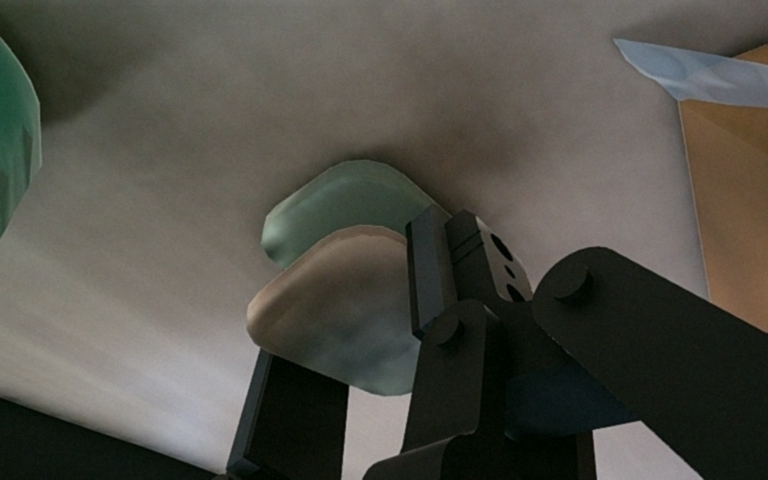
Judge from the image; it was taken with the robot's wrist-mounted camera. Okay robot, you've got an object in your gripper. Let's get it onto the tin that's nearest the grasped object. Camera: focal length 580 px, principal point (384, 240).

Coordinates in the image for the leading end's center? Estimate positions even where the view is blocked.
(379, 315)
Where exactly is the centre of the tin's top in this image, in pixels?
(383, 267)
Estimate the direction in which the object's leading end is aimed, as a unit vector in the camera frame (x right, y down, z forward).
[-0.19, -0.67, 0.72]
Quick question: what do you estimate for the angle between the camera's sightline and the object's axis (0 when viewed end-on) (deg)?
51
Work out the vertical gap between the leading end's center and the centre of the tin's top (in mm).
13.0
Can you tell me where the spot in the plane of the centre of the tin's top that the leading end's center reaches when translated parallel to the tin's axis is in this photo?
(383, 269)
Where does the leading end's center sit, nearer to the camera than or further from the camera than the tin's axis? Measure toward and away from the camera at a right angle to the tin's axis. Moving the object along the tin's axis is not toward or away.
Further
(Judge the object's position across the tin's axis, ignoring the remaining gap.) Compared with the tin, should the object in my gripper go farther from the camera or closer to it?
It should go closer to the camera.
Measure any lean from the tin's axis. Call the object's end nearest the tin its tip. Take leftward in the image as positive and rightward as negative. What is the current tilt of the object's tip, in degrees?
14°
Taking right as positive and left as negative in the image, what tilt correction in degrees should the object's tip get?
14°
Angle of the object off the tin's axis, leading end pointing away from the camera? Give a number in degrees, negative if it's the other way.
+6
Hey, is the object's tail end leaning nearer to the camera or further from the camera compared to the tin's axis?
Nearer
